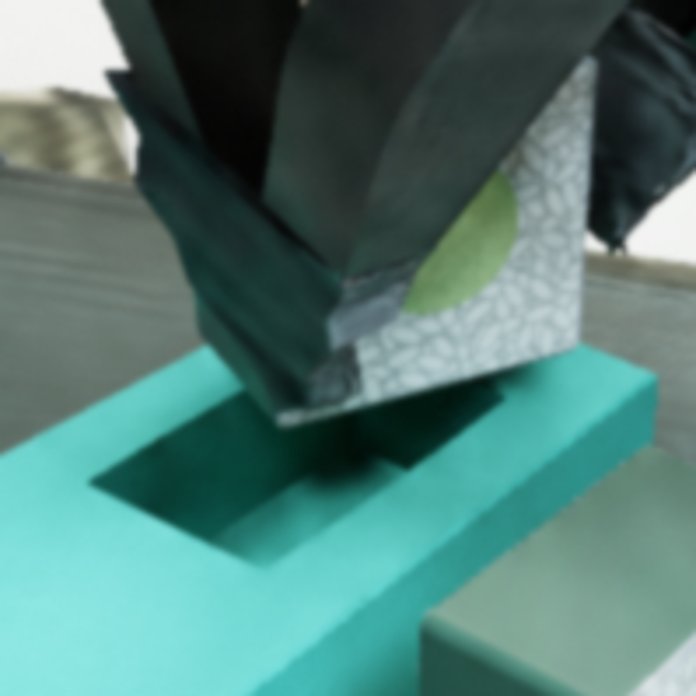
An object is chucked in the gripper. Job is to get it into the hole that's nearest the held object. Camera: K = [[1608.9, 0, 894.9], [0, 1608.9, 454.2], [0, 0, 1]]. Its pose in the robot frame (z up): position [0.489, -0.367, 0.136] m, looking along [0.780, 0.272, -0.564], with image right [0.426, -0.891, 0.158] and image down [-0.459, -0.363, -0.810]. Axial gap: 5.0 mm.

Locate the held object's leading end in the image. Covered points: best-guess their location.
[394, 345]
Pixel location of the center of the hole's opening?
[310, 437]
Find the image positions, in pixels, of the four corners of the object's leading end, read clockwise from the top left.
[196, 338], [491, 272], [581, 352], [277, 433]
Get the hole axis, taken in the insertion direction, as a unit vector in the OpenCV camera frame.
[-0.16, 0.81, 0.56]
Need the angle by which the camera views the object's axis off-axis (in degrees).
58.1
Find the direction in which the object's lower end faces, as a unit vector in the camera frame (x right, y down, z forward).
[-0.17, 0.81, 0.56]
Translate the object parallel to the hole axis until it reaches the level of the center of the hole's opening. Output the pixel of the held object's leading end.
[395, 381]
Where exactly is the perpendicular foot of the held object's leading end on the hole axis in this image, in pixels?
[308, 399]
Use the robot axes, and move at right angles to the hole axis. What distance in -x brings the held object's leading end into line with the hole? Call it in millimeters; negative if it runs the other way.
+14
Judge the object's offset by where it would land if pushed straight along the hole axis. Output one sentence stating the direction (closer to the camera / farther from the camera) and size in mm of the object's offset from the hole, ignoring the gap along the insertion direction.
The object is 11 mm farther from the camera.
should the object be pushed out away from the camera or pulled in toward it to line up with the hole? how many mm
pulled in toward the camera, 11 mm
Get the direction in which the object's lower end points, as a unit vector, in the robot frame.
[-0.01, 0.00, -1.00]
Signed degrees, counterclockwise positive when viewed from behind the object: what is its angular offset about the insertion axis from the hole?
-23.3
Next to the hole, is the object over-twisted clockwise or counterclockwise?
clockwise
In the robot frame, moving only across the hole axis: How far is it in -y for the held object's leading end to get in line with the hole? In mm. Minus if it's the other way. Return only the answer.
0
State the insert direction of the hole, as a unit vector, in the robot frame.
[0.00, 0.00, -1.00]
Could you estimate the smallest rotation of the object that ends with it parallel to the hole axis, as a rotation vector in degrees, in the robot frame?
[0, -1, 0]
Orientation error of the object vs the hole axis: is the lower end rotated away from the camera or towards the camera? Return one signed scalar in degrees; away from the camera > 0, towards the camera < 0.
-0.2
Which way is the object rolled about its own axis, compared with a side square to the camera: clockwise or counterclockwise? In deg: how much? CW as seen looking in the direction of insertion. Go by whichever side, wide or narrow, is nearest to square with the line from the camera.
26.7 degrees counterclockwise
